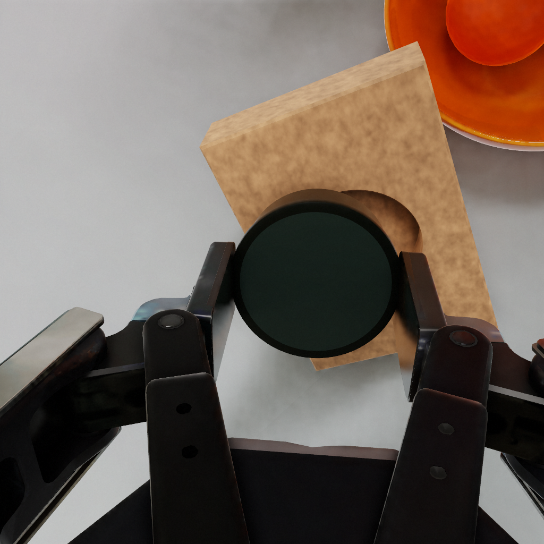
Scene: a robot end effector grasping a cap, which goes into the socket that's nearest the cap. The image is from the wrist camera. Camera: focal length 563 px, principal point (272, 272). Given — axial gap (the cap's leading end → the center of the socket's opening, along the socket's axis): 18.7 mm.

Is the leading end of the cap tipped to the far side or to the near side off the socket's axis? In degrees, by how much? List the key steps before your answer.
If it were straight, the cap would be seen about 34° from end-on
It's seen about 21° from end-on
Its tail end leans 34 - 21 = 13° to the near side, so its leading end points to the far side
Final answer: Far side, 13°

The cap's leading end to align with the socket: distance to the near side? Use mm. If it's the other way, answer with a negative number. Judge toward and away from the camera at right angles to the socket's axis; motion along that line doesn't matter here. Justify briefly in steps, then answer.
Leading end at (316, 258), socket at (355, 248)
Gap along the axis ≈ 18.7 mm
Pushed straight in, it lands at (318, 226)
Its miss has a component of 21.3 px to the near side
Scale that way ≈ 2.54 px/mm
Offset = 21.3 / 2.54 = 8.4 mm
Final answer: -8.4

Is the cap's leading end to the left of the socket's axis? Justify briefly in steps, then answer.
Leading end at (316, 258), socket at (355, 248)
Gap along the axis ≈ 18.7 mm
Pushed straight in, it lands at (318, 226)
Its miss has a component of 37.0 px left
Scale that way ≈ 3.01 px/mm
Offset = 37.0 / 3.01 = 12.3 mm
Final answer: Yes

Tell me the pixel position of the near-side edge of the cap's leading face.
(316, 188)

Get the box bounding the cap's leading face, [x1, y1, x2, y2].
[245, 188, 389, 321]

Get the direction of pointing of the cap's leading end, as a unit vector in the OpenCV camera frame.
[0.10, -0.38, 0.92]

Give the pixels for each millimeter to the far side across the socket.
2.5

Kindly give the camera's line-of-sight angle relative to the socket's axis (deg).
33°

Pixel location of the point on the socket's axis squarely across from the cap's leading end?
(356, 281)

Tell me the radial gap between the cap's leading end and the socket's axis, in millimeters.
14.9 mm
